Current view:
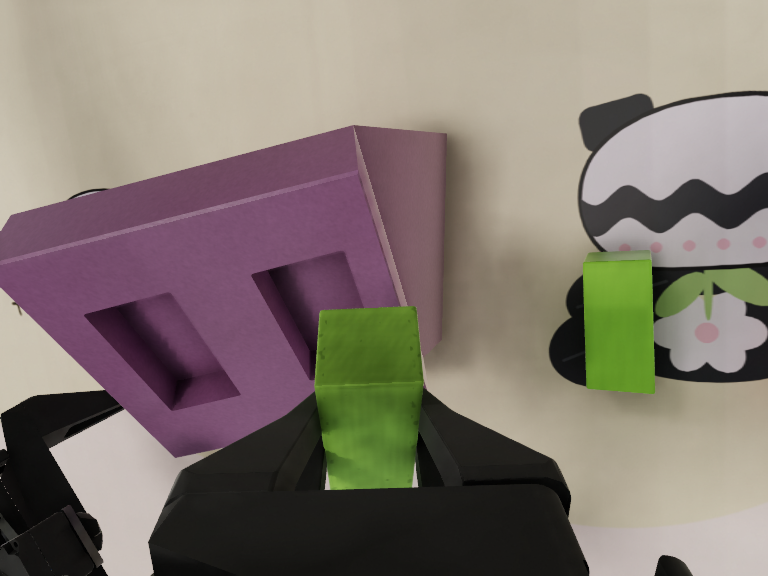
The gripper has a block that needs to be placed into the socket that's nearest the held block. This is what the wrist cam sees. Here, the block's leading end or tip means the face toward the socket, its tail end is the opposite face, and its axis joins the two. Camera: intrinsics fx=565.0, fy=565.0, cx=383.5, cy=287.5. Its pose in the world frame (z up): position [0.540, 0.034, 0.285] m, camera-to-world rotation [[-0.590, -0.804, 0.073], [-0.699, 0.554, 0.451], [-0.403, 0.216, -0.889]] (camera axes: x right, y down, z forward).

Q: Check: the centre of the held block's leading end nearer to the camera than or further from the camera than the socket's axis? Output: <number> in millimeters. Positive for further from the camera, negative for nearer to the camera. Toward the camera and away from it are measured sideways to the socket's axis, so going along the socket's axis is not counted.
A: -14.6
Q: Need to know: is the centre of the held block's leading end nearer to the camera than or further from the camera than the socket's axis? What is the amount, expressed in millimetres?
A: 14.6 mm nearer
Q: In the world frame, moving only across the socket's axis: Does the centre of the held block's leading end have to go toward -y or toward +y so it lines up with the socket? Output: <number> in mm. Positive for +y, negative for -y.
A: +21.0
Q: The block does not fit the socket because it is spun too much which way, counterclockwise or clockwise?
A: clockwise
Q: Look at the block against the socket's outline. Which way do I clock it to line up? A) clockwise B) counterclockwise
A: B
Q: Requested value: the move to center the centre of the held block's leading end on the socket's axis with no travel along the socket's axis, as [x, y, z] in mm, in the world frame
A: [0.5, 21.0, 0.5]
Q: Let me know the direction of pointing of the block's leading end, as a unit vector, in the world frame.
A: [0.63, -0.05, -0.77]
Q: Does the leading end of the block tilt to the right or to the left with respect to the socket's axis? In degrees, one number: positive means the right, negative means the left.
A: +4
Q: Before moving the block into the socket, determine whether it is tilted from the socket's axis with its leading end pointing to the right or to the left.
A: right
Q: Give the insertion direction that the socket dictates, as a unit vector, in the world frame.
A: [0.67, 0.00, -0.75]
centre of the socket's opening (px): (324, 322)
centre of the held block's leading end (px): (370, 369)
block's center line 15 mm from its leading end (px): (370, 408)
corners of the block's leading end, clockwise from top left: (319, 306), (416, 304), (410, 418), (333, 421)
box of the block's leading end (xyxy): [319, 304, 416, 421]
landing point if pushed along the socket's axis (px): (363, 293)
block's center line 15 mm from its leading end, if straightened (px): (373, 408)
